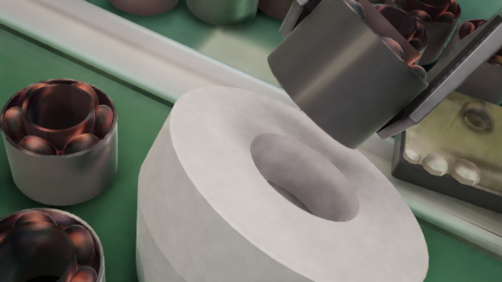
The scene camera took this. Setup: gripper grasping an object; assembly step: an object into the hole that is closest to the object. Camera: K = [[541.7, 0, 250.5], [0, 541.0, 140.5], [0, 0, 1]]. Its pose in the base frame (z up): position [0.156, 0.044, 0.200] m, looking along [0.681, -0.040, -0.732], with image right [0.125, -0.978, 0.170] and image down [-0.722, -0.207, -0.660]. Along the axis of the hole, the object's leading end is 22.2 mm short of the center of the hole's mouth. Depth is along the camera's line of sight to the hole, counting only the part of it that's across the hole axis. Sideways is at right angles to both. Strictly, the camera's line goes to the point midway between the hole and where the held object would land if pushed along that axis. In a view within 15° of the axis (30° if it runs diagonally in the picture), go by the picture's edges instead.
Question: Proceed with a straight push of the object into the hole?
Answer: Not yet. Swing the object's back end 11 degrees left and 9 degrees to the near side, pivoting on its leading end. Shift the object 1.29 cm right and 0.53 cm to the near side. Then slide it straight in.

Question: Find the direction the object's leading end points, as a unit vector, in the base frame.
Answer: [-0.35, 0.51, -0.78]

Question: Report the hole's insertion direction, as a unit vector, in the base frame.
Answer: [-0.30, 0.30, -0.91]

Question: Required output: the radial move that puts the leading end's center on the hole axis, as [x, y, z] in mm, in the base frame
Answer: [-9.4, -10.2, -0.3]

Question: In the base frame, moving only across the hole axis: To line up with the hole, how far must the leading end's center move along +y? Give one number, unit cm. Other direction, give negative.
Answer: -1.02

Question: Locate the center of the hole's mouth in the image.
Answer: (305, 174)

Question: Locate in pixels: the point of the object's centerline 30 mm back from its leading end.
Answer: (376, 40)

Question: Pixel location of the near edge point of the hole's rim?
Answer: (289, 201)

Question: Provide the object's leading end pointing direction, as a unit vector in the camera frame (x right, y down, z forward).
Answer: [-0.68, 0.66, 0.32]

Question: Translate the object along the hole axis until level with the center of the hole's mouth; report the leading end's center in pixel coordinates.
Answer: (280, 149)

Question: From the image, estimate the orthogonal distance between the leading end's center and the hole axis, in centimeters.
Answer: 1.39 cm
